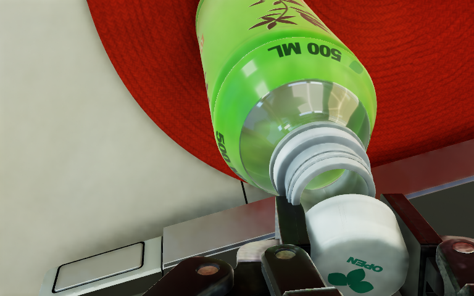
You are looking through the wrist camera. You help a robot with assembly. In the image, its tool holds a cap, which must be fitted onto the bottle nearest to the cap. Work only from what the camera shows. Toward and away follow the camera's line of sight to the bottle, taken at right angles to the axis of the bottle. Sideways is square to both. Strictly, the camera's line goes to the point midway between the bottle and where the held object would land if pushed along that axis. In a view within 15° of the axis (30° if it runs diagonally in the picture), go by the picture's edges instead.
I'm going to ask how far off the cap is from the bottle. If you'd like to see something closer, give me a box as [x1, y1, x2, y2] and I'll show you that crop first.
[260, 126, 430, 296]
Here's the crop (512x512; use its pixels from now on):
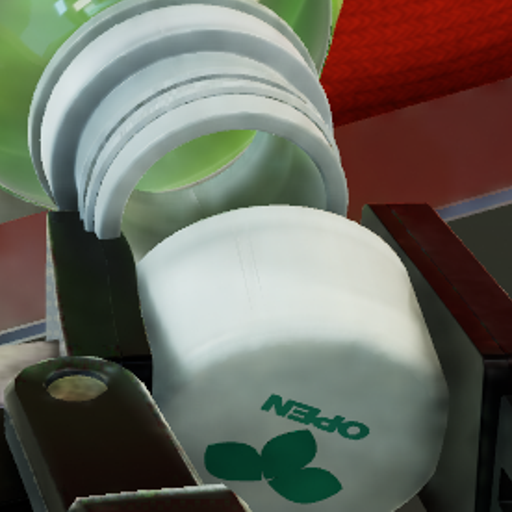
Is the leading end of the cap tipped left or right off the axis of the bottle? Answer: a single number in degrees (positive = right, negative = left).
8
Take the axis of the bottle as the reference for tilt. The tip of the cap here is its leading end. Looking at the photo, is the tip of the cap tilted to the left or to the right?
To the right.
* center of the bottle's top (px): [225, 222]
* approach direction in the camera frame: [-0.11, -0.48, 0.87]
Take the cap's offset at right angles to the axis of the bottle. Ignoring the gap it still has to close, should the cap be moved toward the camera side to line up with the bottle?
Yes
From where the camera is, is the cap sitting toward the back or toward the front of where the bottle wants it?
back
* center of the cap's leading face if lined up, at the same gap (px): [239, 251]
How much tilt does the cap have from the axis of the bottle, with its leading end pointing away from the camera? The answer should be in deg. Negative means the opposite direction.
-3
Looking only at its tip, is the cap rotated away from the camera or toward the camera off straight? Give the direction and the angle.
Toward the camera, 3°
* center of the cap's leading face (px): [258, 314]
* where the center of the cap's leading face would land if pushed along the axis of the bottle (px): [244, 284]
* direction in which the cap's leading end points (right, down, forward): [0.00, -0.58, 0.82]
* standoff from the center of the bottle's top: 5.1 mm
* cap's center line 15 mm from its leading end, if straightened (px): [306, 415]
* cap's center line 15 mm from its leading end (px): [286, 429]
